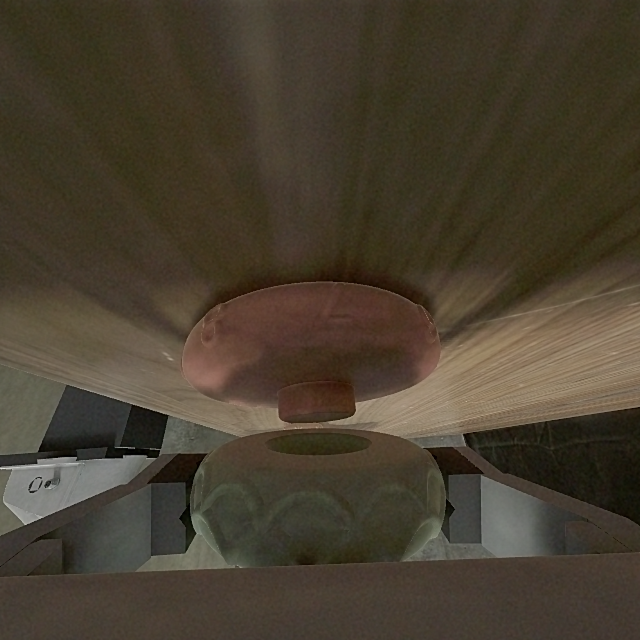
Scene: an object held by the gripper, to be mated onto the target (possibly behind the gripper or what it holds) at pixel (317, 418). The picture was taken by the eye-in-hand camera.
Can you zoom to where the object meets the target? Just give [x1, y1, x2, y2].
[70, 250, 450, 630]
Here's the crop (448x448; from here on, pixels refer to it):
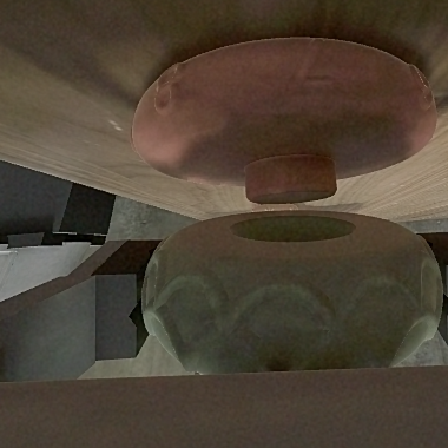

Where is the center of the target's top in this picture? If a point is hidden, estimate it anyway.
(292, 198)

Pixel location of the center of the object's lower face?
(292, 225)

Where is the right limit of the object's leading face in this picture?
(412, 224)

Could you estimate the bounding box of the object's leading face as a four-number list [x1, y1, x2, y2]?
[162, 208, 420, 266]

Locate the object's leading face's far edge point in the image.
(293, 208)

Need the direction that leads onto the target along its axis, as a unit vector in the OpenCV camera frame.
[-0.07, -0.87, 0.49]

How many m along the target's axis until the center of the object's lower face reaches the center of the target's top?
0.007 m

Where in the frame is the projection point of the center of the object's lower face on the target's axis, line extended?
(293, 226)

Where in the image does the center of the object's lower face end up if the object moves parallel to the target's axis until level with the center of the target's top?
(290, 196)

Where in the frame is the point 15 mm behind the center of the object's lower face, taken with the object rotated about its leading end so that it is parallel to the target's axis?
(297, 297)

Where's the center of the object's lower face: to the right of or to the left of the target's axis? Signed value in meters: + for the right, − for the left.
0.000

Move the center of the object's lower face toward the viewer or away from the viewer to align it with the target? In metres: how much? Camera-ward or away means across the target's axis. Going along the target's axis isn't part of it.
Can't tell exactly from this view: probably between 0.002 m toward and 0.009 m away. A closer look or another angle would help.

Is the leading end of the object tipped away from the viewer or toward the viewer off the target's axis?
Toward

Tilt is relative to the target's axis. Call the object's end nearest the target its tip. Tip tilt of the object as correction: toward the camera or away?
As correction, the tip should be tilted 13° away from the camera.

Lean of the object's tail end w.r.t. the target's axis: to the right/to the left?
Left

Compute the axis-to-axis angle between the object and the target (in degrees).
14
